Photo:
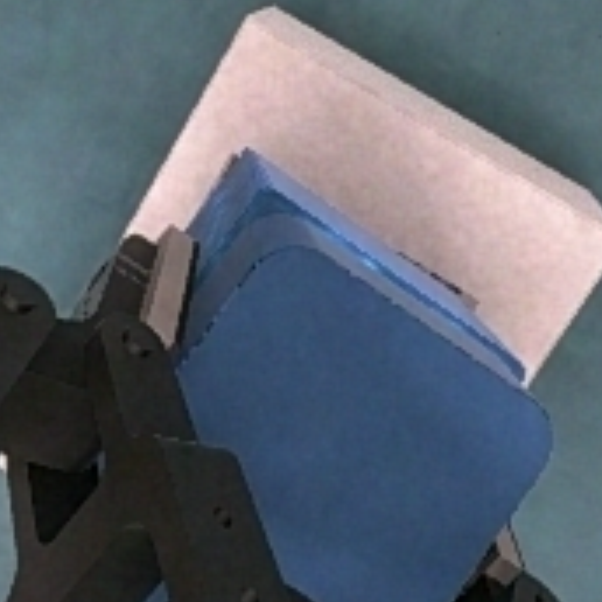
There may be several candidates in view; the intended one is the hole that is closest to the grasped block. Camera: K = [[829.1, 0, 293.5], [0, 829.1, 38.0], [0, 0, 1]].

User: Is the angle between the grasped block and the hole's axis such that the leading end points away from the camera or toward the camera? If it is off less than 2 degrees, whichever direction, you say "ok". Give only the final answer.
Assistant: away

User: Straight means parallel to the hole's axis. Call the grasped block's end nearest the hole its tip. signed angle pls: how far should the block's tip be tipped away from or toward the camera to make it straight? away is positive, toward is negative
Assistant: -7.1°

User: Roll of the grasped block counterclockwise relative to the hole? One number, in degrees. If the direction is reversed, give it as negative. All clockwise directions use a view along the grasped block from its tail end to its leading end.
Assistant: -6.9

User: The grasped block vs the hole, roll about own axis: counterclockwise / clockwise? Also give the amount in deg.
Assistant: 6.9 degrees clockwise

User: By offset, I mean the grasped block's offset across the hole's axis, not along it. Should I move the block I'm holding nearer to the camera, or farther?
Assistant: I should move it farther.

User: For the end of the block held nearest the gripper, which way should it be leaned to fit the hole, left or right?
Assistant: left

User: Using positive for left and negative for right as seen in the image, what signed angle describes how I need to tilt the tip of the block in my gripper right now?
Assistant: -14.9°
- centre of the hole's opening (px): (284,340)
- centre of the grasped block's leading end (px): (275,338)
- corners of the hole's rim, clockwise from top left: (231,151), (480,301), (334,525), (101,377)
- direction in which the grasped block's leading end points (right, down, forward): [-0.15, -0.06, 0.99]
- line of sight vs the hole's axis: 26.7 degrees
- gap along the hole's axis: 15.7 mm
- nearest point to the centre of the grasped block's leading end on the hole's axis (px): (274,372)
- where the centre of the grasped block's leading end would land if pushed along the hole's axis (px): (285,308)
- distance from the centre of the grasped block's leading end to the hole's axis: 8.1 mm
